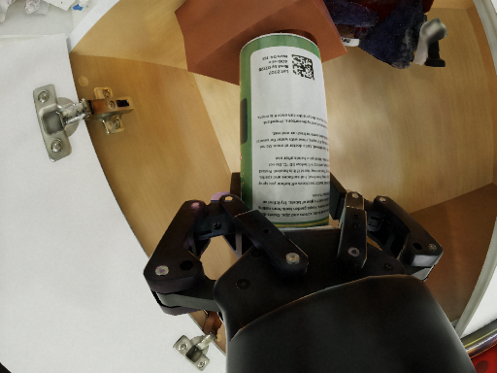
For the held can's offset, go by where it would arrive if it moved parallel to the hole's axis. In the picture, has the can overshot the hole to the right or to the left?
It has overshot to the left.

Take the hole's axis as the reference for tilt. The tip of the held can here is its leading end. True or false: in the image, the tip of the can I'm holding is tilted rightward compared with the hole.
True

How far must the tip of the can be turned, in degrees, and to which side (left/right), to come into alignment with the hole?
11 degrees, left

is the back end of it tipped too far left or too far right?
left

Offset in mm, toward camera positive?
14.0 mm
